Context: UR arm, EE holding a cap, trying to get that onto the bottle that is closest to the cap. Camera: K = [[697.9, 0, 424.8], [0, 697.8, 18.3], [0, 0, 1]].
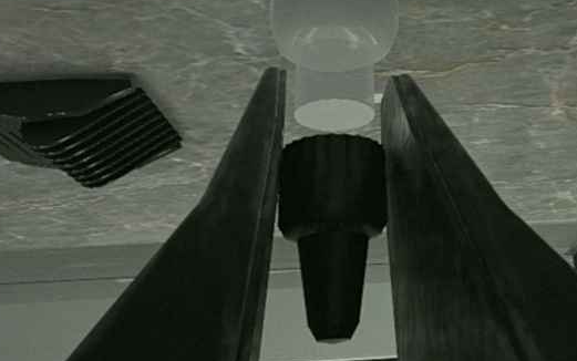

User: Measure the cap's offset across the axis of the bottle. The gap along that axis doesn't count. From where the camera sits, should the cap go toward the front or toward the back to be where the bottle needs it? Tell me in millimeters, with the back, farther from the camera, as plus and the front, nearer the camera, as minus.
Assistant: -3 mm

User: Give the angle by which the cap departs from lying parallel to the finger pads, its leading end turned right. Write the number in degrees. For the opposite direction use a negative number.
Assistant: -0.9

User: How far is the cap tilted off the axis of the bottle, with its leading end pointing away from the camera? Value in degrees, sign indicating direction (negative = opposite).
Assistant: -1.3

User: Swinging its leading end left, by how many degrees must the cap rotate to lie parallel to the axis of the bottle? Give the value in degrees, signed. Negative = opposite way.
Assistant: -0.5
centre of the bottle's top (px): x=334, y=115
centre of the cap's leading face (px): x=333, y=151
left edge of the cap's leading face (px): x=280, y=152
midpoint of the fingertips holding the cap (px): x=337, y=59
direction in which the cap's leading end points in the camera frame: [-0.07, -0.87, 0.49]
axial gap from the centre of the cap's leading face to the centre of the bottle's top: 0.4 cm
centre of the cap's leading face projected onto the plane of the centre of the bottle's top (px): x=333, y=124
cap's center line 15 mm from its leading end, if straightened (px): x=332, y=256
